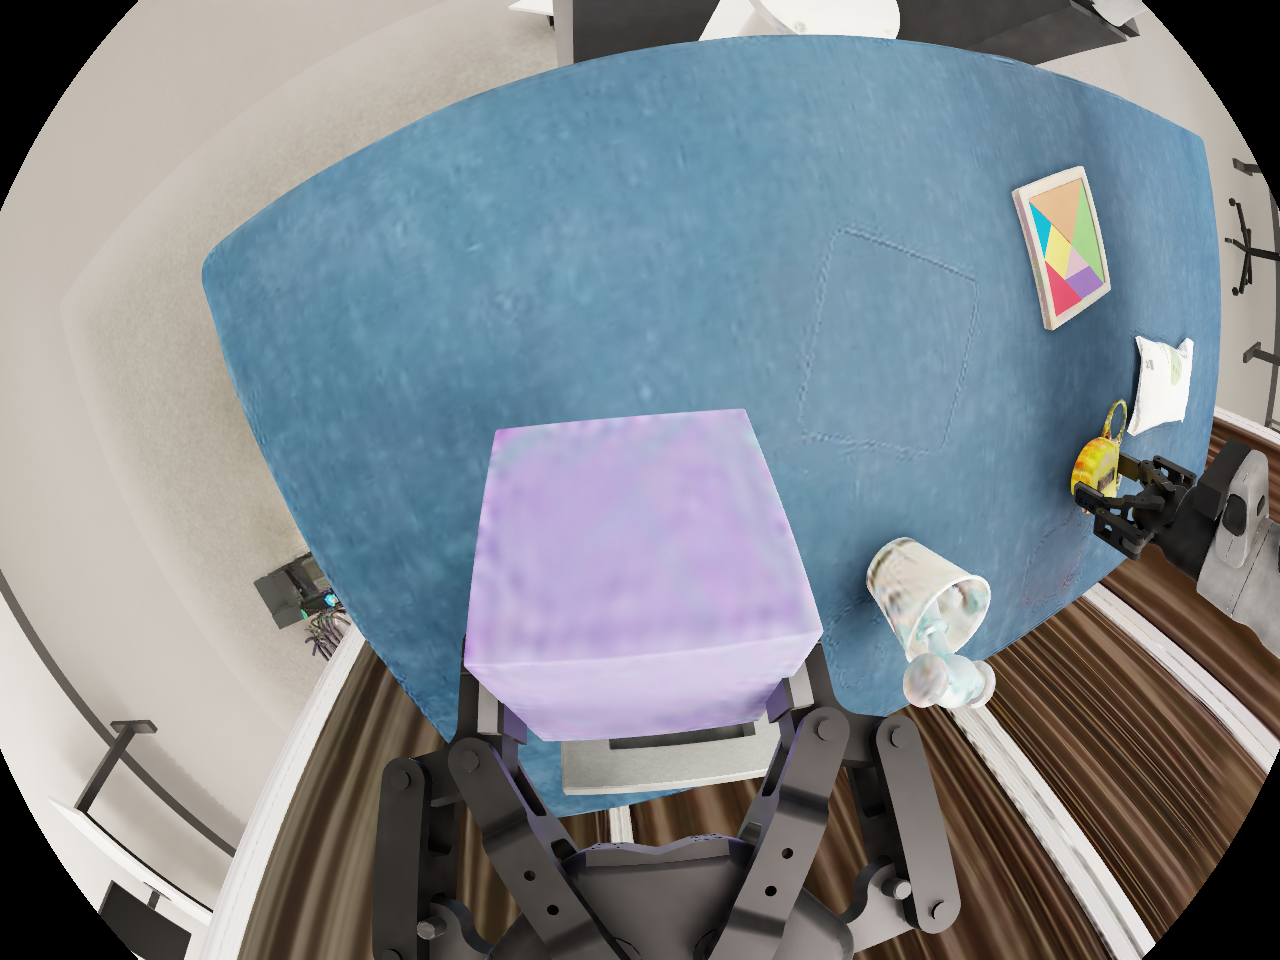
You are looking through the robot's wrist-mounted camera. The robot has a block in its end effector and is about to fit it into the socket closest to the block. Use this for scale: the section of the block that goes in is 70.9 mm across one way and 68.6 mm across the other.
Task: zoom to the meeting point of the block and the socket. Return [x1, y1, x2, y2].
[400, 470, 880, 950]
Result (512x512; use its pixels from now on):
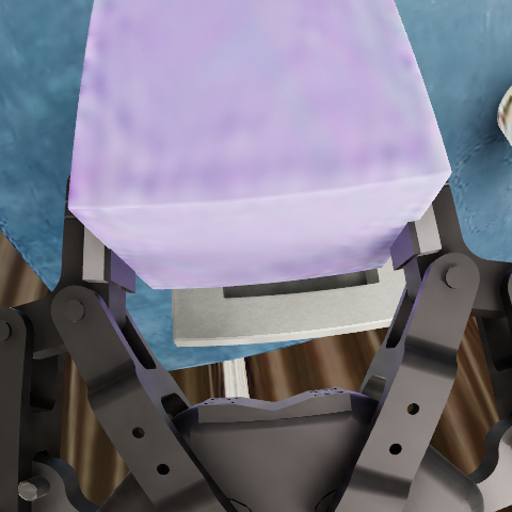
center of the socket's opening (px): [295, 222]
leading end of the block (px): [258, 182]
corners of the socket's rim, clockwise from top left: [215, 161], [354, 153], [379, 283], [223, 298]
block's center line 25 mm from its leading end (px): [255, 149]
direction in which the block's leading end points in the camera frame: [0.05, 0.67, 0.74]
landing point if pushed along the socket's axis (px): [243, 247]

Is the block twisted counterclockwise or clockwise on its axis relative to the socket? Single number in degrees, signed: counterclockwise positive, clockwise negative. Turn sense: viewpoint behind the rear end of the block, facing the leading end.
0

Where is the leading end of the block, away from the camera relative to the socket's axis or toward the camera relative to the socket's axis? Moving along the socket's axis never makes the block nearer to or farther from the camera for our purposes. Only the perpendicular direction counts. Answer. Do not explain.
toward

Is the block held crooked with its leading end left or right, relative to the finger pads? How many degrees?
0 deg

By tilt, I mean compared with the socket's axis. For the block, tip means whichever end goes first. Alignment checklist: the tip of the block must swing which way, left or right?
left

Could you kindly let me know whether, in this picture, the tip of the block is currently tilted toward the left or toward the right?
The tip is tilted toward the right.

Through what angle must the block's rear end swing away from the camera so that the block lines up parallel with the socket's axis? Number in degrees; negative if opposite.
3
